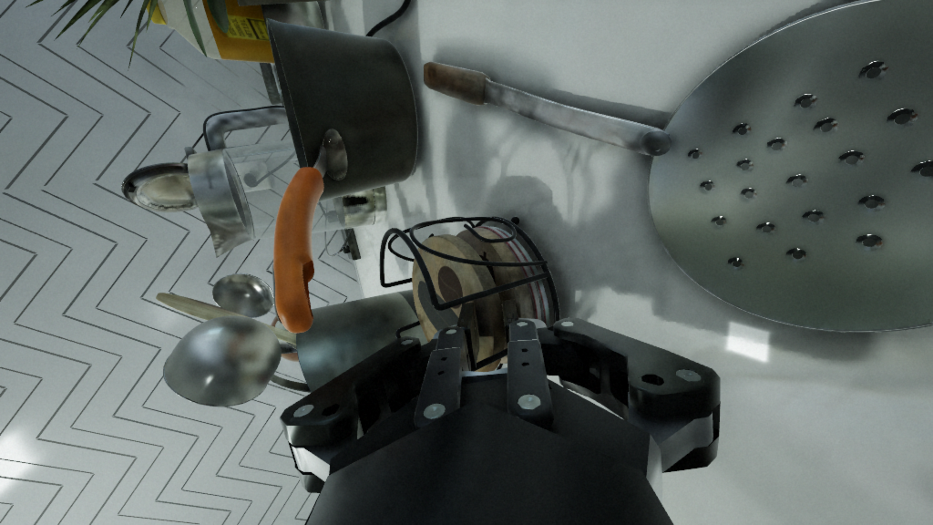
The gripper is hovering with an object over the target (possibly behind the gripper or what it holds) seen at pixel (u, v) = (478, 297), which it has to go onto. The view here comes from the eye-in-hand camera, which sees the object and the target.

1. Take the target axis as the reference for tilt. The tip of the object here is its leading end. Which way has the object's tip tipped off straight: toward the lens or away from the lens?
Away from the lens, by 9°.

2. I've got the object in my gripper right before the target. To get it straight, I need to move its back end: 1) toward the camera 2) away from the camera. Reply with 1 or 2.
2

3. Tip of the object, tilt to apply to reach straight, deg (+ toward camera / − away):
9°
